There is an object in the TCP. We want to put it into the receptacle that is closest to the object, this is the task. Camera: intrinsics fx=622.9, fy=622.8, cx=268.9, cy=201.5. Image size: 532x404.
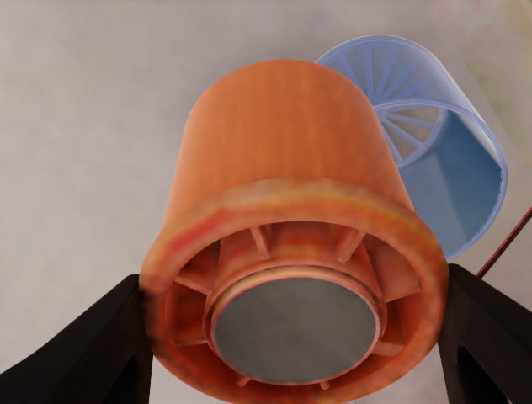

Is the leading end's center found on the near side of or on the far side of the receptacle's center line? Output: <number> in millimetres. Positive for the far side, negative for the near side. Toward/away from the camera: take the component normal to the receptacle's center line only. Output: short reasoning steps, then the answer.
Leading end at (282, 149), receptacle at (402, 195)
Gap along the axis ≈ 2.9 mm
Pushed straight in, it lands at (281, 143)
Its miss has a component of 77.7 px to the near side
Scale that way ≈ 3.27 px/mm
Offset = 77.7 / 3.27 = 23.8 mm
Answer: -23.8
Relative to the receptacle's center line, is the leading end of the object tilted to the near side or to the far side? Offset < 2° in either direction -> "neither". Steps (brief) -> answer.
If it were straight, the object would be seen about 28° from end-on
It's seen about 34° from end-on
Its tail end leans 34 - 28 = 6° to the far side, so its leading end points to the near side
Answer: near side
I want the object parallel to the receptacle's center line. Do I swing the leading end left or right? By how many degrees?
left, 1°
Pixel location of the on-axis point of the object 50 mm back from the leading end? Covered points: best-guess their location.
(292, 297)
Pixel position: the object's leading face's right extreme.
(379, 126)
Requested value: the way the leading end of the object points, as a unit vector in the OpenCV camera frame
[-0.03, -0.62, 0.78]
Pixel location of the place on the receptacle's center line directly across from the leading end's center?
(404, 201)
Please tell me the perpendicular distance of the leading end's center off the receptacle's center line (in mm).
36.4 mm
